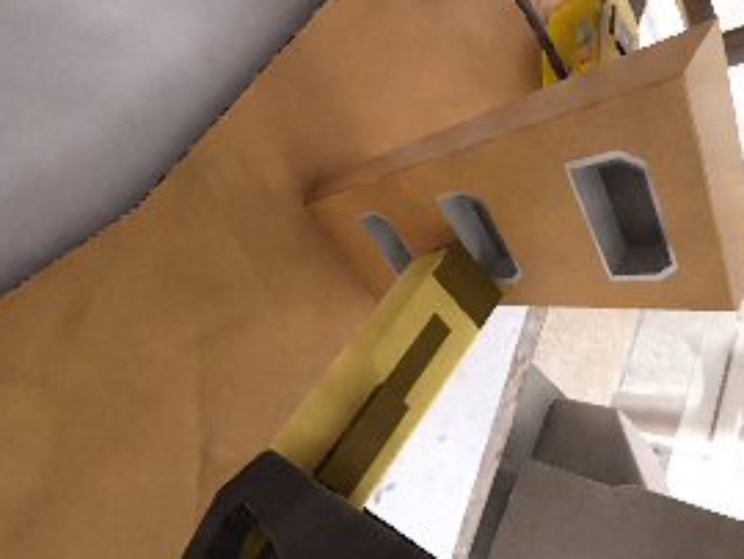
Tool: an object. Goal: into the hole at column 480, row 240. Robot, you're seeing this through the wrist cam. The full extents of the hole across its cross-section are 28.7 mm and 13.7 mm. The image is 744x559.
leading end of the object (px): (468, 271)
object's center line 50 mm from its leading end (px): (371, 405)
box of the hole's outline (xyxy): [438, 194, 517, 279]
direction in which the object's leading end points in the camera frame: [0.54, -0.72, 0.43]
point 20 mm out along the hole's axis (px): (441, 289)
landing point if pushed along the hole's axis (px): (470, 269)
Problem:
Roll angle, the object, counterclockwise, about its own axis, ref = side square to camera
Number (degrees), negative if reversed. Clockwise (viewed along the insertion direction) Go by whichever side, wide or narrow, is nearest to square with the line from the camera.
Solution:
-24
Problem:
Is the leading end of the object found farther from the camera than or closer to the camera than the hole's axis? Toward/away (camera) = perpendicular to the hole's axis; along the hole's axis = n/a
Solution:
farther
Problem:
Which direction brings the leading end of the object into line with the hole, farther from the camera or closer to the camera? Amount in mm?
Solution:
closer, 13.9 mm
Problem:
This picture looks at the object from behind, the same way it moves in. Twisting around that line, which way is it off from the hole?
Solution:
Counterclockwise.
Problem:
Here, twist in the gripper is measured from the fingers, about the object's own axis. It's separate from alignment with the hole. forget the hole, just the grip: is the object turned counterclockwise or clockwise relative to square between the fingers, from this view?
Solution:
counterclockwise
